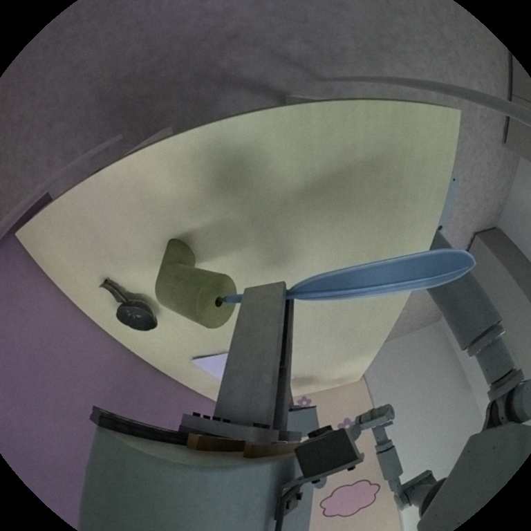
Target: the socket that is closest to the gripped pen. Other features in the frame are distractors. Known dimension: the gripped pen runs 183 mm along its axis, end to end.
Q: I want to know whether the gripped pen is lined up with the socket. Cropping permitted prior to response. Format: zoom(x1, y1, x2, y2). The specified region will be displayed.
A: zoom(190, 270, 290, 370)
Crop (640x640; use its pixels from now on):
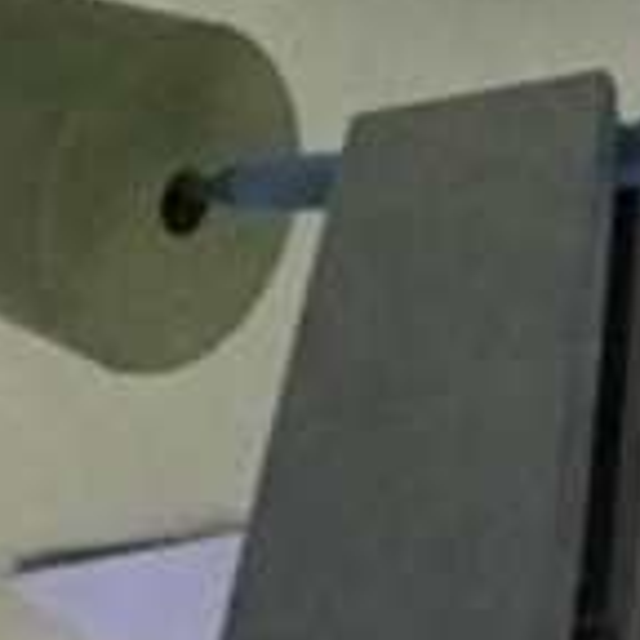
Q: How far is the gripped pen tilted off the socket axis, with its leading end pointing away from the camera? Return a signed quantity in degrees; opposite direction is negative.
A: 0
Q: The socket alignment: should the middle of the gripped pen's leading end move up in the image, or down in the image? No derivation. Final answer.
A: Down
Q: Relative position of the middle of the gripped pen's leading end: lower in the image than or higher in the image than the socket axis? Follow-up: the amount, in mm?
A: 1.4 mm higher
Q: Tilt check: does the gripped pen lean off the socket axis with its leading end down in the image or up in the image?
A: Down
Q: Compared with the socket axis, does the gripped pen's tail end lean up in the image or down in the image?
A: Up
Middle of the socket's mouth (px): (185,203)
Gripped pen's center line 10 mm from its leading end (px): (250,186)
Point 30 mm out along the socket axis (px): (375,264)
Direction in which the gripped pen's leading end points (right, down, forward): [-0.88, 0.15, 0.45]
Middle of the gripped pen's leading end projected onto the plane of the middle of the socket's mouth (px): (177,188)
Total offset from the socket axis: 2.6 mm
